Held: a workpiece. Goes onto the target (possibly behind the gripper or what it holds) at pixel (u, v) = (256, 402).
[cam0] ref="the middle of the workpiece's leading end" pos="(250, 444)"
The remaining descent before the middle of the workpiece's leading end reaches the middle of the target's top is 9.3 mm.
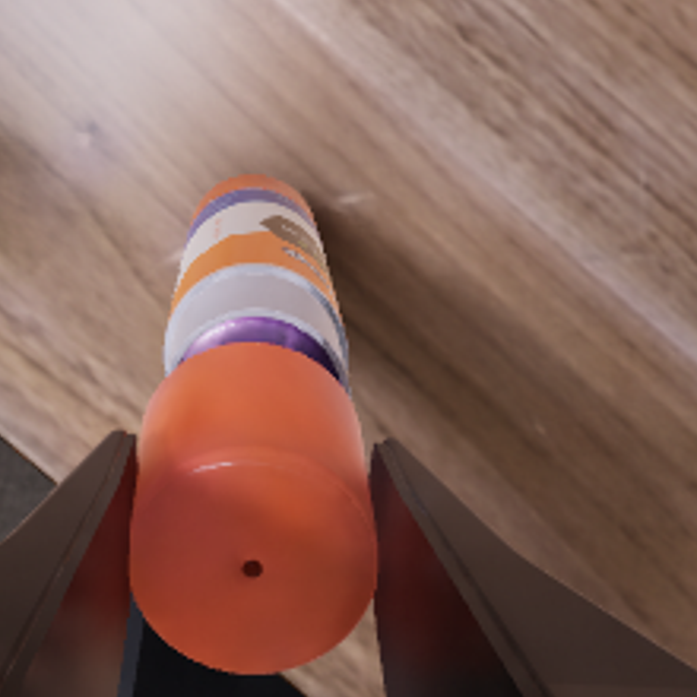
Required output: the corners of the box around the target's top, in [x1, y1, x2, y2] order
[162, 309, 351, 494]
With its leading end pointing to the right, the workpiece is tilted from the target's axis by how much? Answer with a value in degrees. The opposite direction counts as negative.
0
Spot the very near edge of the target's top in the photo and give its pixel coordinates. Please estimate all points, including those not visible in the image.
(254, 308)
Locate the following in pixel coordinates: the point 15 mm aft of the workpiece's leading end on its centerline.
(251, 514)
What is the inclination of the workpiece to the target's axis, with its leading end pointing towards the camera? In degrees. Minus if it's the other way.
8
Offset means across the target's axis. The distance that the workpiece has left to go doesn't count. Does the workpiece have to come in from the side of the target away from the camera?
Yes
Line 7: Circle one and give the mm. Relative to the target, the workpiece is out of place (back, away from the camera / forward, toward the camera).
Back, away from the camera, 1.8 mm
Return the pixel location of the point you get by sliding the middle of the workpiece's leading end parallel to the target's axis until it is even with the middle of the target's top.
(250, 416)
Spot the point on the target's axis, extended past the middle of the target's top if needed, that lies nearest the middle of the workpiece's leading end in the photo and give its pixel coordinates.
(257, 429)
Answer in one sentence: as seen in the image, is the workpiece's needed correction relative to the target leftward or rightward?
Its needed correction is rightward.
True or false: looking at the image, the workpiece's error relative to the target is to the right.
False
